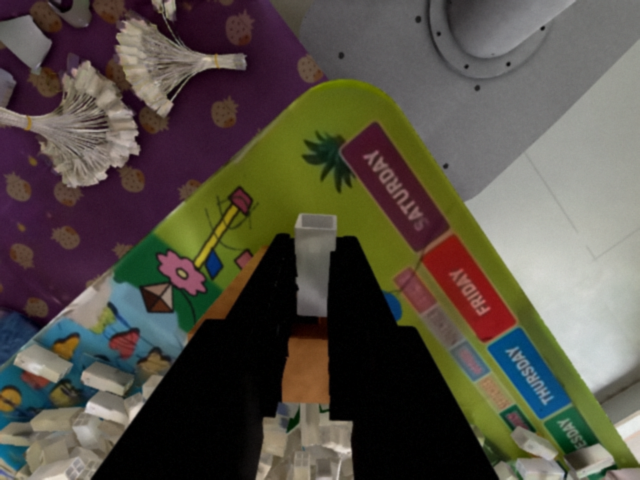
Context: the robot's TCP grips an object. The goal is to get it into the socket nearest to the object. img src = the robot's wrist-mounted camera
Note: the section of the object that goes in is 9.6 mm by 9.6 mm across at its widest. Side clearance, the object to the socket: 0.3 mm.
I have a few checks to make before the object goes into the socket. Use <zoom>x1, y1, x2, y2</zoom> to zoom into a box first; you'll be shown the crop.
<zoom>240, 220, 430, 410</zoom>
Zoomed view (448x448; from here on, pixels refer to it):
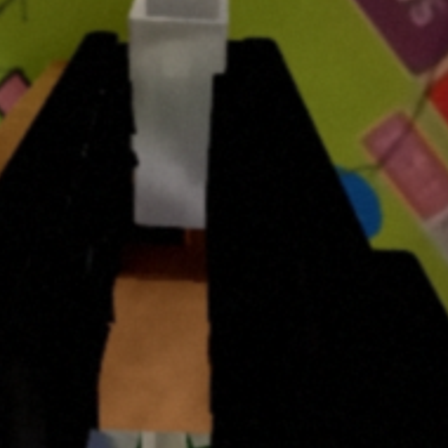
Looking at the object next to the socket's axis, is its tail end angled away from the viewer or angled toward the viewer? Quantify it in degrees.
Toward, 13°
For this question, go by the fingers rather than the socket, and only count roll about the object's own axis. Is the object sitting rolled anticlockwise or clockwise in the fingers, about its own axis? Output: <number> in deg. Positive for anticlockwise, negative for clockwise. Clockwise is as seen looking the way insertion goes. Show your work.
Across its leading end, its midline runs from (138, 198) to (210, 203)
Square in the fingers, that would run from (138, 199) to (210, 202)
So it's rolled about 2° clockwise
Final answer: -2
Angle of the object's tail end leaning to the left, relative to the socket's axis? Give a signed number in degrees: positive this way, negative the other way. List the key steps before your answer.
Leading end at (174, 200)
20 mm back along its center line: (179, 54)
If it were straight, that would be at (183, 40)
The difference has a component of 4.4 px to the left
At about 9.05 px/mm, that's 4.4 / 9.05 = 0.5 mm
Its tail end leans asin(0.5 / 20) = 1° that way, so its leading end points to the right
Final answer: +1
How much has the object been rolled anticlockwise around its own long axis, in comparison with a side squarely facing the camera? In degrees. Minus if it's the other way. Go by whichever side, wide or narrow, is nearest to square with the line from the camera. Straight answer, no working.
-3
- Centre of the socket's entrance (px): (147, 220)
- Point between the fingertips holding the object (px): (178, 98)
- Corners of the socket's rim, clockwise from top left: (110, 198), (187, 202), (189, 245), (100, 241)
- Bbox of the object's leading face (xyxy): [133, 175, 211, 229]
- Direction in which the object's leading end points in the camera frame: [-0.04, 0.90, 0.44]
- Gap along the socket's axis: 3.0 mm
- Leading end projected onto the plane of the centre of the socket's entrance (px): (173, 223)
